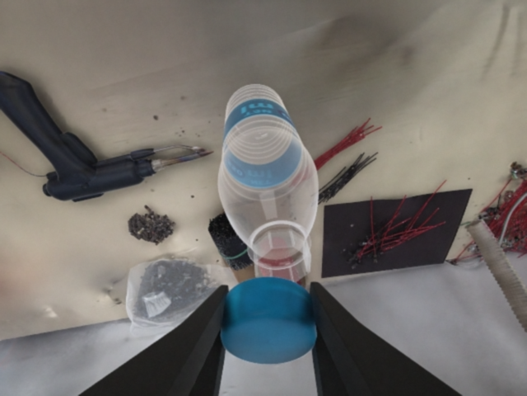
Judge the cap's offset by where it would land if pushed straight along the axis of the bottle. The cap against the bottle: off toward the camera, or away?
toward the camera
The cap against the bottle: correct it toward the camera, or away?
away
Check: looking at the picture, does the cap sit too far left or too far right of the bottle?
Too far left
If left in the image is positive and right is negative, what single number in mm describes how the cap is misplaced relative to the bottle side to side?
+8.1 mm
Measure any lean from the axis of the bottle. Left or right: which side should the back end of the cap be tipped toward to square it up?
Right
